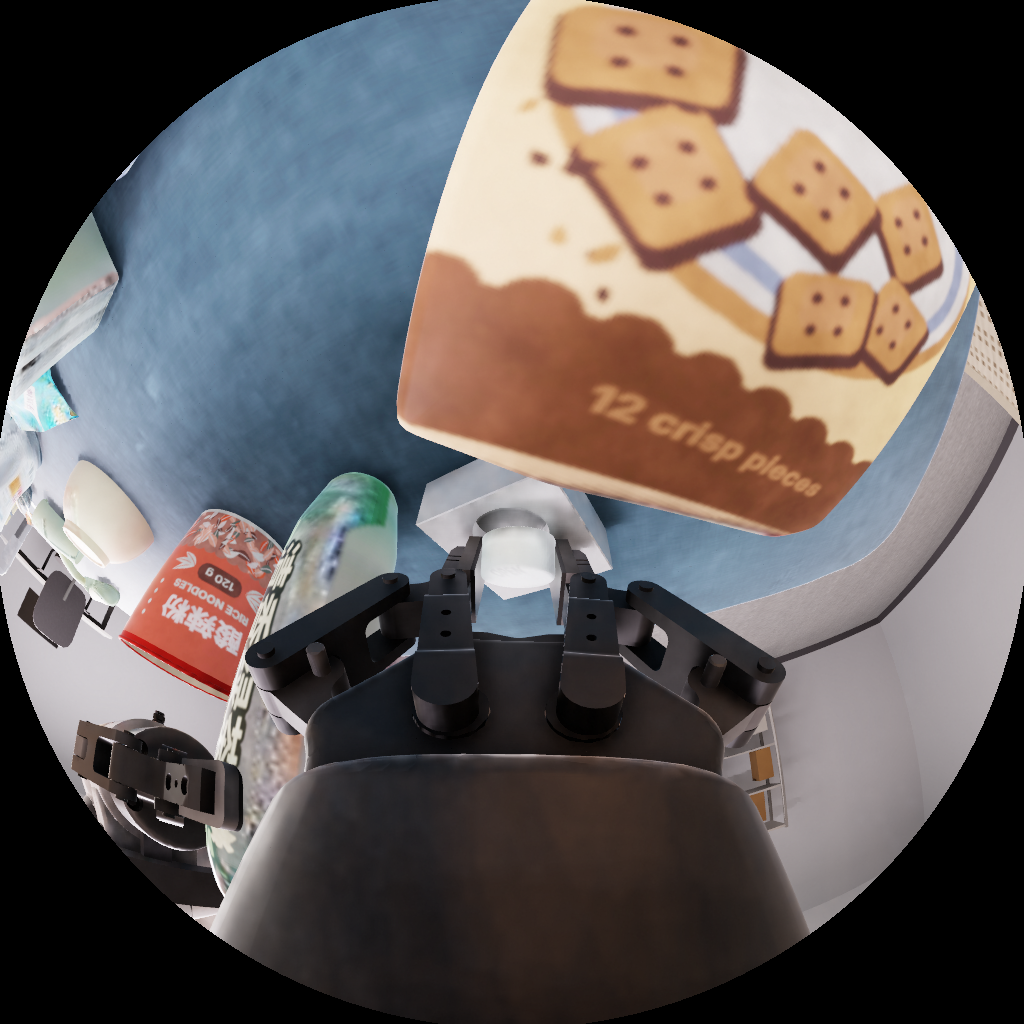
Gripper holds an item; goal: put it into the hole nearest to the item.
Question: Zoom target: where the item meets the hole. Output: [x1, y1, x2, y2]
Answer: [450, 460, 620, 630]
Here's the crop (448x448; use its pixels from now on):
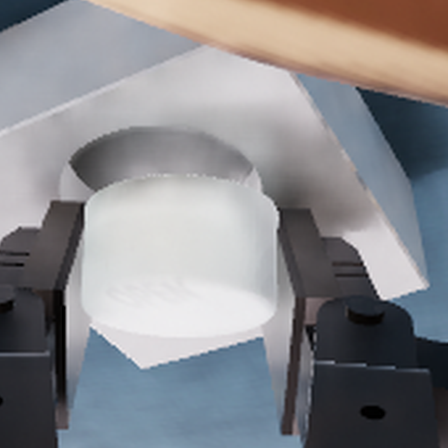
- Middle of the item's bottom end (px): (181, 214)
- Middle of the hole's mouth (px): (160, 195)
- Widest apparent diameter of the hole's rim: 202 px
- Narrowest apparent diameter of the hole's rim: 128 px
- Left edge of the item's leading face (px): (85, 211)
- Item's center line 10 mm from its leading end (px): (179, 273)
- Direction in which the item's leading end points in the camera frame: [0.03, -0.89, 0.45]
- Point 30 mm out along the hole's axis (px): (155, 353)
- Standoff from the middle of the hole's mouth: 6 mm
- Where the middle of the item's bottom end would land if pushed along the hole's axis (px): (181, 183)
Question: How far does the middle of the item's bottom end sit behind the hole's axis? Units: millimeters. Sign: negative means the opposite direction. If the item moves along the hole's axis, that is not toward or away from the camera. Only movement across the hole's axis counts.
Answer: -3
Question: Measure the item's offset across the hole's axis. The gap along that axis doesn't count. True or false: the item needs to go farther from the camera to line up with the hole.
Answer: True
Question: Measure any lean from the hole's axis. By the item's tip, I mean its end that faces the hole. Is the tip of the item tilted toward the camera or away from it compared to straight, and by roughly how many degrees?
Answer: Toward the camera, 16°
